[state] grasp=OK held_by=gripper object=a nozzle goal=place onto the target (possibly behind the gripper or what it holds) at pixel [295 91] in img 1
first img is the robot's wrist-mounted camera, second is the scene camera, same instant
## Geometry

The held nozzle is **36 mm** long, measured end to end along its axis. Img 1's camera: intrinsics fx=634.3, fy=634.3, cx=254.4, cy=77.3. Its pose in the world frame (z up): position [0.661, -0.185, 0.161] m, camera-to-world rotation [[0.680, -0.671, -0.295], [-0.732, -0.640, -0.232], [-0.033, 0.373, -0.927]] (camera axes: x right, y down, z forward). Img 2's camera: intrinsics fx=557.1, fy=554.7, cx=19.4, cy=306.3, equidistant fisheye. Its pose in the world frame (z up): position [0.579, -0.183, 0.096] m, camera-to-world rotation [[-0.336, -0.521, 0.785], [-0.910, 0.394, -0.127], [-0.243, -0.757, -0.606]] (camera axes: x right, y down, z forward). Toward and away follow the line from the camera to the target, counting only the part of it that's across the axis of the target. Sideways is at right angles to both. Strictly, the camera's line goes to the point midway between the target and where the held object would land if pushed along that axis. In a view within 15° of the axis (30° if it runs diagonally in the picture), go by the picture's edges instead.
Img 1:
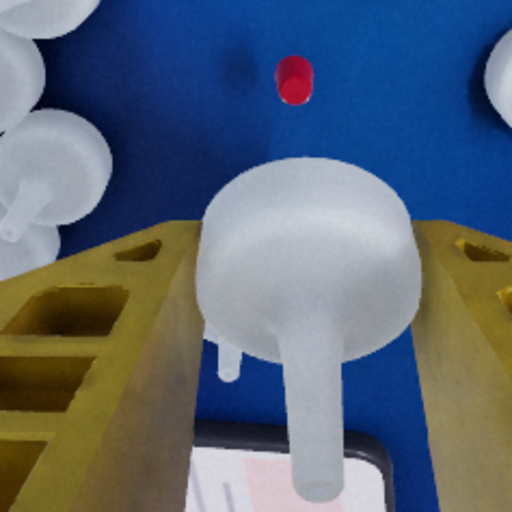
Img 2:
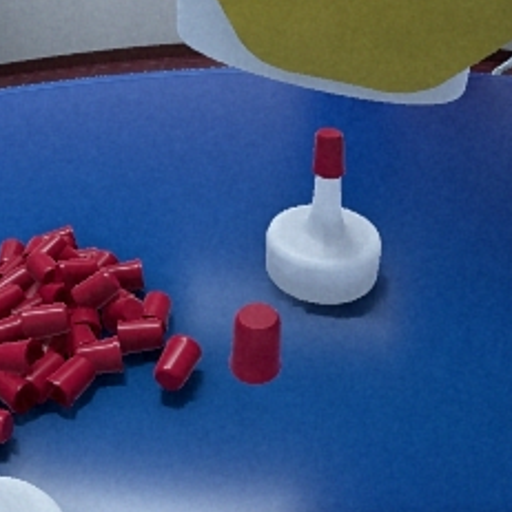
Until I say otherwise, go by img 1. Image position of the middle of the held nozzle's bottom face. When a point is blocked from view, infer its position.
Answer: (305, 239)
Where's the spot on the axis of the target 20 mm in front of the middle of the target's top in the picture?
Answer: (298, 136)
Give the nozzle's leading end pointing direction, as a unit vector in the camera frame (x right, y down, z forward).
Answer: [0.03, -0.51, 0.86]
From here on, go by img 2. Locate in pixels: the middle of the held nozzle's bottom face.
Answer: (322, 45)
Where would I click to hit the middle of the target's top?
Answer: (257, 315)
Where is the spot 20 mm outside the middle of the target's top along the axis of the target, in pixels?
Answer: (259, 194)
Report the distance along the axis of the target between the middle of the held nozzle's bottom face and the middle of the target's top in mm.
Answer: 39.1 mm
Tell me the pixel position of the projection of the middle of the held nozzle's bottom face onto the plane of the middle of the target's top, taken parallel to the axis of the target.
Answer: (310, 318)
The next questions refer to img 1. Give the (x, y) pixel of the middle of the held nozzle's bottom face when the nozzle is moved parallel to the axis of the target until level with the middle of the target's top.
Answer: (297, 126)
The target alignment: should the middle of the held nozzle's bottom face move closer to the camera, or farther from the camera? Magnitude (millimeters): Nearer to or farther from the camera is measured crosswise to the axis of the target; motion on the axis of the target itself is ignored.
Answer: Closer, 8.0 mm
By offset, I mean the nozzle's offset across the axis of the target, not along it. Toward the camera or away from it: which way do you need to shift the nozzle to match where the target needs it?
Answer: Toward
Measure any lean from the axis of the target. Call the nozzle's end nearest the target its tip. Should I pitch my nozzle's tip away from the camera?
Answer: Yes.
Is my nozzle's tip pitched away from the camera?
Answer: No.
